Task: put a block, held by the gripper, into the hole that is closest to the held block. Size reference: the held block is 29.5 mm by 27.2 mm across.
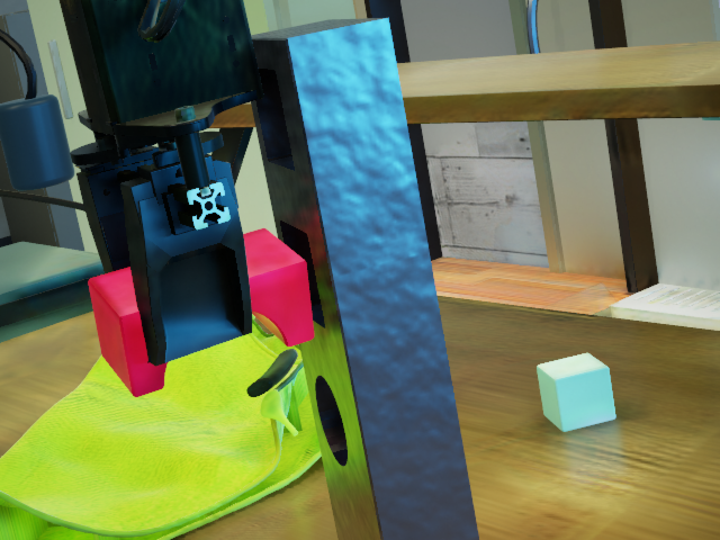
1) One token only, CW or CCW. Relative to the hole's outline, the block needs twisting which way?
CCW
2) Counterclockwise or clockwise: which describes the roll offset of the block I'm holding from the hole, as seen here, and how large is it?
Clockwise, 14°.
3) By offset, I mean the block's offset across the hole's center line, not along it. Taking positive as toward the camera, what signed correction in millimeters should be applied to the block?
+3 mm
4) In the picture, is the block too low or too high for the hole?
It's too low in the picture.
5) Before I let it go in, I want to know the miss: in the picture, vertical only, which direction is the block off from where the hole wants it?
Down
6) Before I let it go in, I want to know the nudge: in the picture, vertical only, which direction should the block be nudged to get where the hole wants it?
Up
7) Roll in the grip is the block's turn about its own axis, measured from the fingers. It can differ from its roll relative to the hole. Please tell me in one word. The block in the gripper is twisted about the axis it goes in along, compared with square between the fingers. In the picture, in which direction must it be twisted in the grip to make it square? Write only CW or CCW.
CCW
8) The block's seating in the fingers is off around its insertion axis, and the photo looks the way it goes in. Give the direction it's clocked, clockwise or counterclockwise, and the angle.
clockwise, 14°
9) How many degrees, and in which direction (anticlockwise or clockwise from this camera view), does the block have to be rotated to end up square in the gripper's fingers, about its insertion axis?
14°, anticlockwise
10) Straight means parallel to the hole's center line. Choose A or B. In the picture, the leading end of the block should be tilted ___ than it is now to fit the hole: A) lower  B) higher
A
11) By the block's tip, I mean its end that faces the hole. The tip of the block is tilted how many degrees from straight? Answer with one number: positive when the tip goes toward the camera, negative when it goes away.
-7°
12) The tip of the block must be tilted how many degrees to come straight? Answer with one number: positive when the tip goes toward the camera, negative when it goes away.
+7°
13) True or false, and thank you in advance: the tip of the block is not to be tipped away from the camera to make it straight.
True
